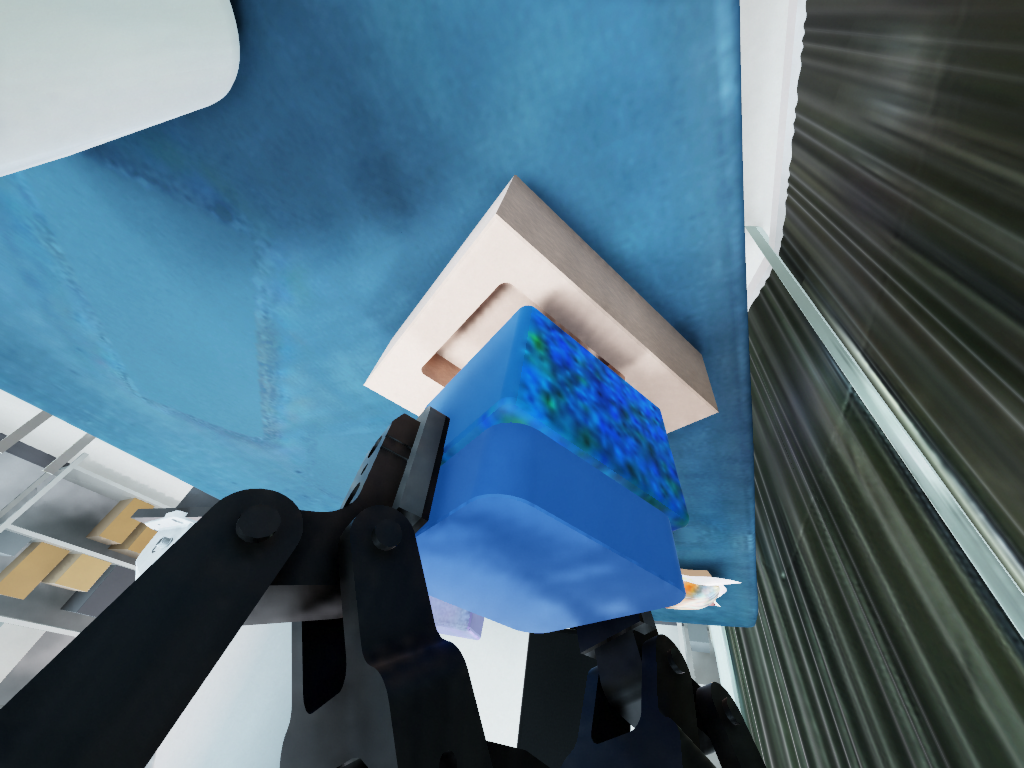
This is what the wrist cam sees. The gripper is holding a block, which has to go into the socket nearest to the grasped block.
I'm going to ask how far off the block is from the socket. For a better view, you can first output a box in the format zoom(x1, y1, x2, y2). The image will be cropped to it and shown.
zoom(360, 170, 910, 720)
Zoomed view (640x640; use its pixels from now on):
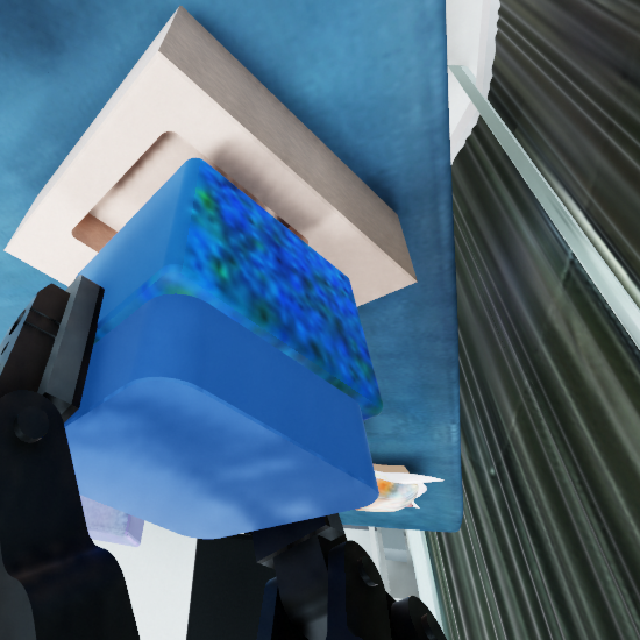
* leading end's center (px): (205, 280)
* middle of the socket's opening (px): (183, 238)
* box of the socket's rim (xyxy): [68, 126, 312, 311]
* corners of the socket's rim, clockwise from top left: (168, 126), (312, 243), (193, 311), (68, 234)
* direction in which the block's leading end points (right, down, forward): [0.12, -0.65, 0.75]
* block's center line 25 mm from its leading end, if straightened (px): (195, 348)
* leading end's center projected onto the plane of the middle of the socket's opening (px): (212, 232)
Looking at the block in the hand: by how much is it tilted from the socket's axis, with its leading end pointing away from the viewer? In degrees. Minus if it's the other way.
6
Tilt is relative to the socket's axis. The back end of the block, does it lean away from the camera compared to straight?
No
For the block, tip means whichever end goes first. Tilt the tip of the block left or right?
Right
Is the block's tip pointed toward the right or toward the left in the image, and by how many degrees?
Toward the left, 2°
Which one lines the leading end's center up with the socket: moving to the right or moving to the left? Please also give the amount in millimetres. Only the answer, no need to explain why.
10.1 mm left
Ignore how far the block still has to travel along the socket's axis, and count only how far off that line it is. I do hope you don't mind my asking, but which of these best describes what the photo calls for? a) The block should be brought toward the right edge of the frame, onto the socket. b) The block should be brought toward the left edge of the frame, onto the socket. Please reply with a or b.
b
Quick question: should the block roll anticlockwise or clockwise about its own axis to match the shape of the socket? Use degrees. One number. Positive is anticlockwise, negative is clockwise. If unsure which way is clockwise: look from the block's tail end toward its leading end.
-1
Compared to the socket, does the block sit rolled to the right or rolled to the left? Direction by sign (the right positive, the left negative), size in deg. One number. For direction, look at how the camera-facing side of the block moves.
-1
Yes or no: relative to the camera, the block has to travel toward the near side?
No
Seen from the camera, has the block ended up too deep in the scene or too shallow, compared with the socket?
Too shallow
